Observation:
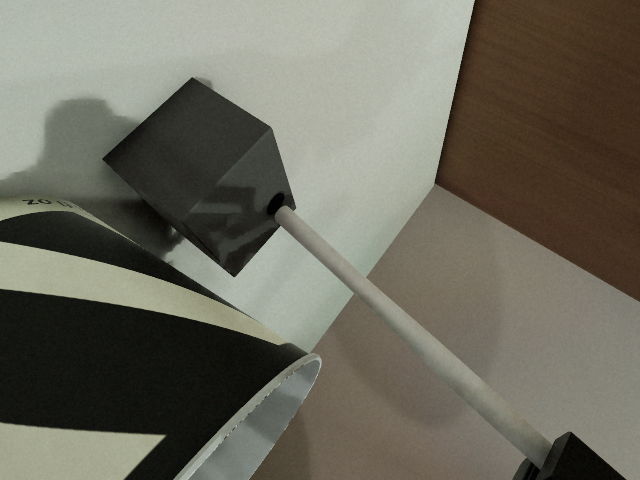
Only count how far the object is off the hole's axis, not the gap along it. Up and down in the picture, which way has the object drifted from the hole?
Down
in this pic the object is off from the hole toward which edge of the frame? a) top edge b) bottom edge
b
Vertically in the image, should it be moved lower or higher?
Higher
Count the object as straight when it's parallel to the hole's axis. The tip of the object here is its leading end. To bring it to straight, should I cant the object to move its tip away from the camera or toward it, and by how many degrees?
Tip toward the camera, 7°
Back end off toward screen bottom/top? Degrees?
Toward screen bottom, 6°
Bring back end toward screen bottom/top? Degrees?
Toward screen top, 6°
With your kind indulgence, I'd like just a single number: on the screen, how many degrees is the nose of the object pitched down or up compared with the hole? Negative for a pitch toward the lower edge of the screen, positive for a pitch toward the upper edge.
+6°
